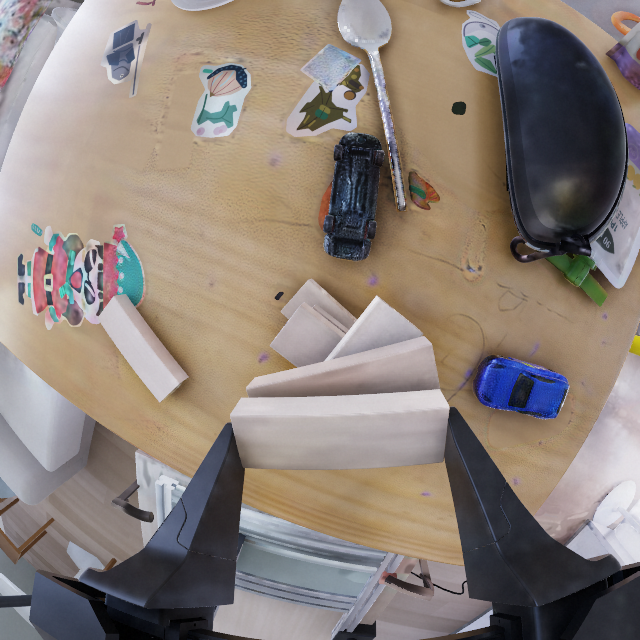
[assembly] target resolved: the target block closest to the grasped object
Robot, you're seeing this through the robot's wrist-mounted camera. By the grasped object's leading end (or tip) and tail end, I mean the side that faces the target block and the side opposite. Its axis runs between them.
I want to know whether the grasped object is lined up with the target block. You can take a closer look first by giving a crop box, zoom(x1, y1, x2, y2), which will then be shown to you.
zoom(180, 180, 550, 550)
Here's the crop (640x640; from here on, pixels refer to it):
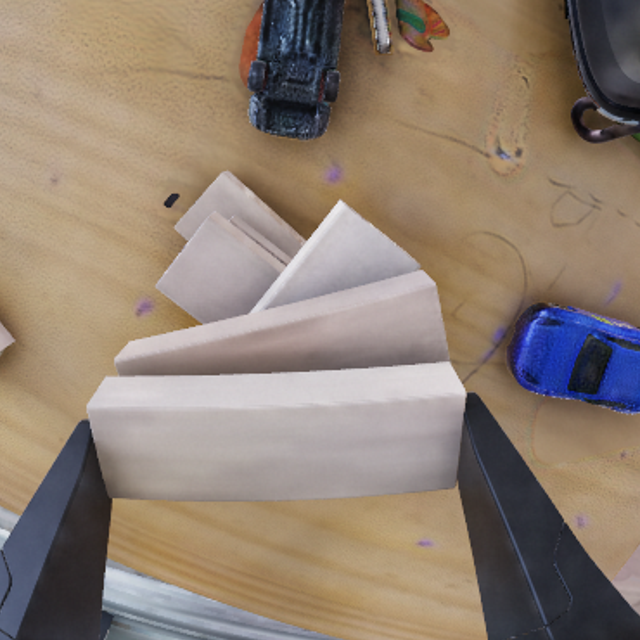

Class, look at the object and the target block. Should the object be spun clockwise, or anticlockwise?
anticlockwise

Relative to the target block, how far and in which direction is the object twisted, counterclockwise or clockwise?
It's twisted 11° clockwise.

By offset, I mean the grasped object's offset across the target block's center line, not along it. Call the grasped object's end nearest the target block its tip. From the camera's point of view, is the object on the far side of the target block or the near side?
The far side

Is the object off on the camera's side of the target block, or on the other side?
the other side

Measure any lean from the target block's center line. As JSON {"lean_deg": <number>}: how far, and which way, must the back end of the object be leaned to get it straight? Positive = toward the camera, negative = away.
{"lean_deg": 5}

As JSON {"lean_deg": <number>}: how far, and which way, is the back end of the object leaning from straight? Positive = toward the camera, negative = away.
{"lean_deg": -5}

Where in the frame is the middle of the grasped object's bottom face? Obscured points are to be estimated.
(278, 420)

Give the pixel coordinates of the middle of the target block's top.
(282, 375)

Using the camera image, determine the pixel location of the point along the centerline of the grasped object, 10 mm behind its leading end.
(277, 445)

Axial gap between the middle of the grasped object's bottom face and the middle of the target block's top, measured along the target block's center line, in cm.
0.51 cm

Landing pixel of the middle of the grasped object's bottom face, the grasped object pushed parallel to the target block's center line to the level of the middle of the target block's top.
(279, 410)

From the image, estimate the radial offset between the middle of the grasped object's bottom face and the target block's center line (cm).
0.89 cm
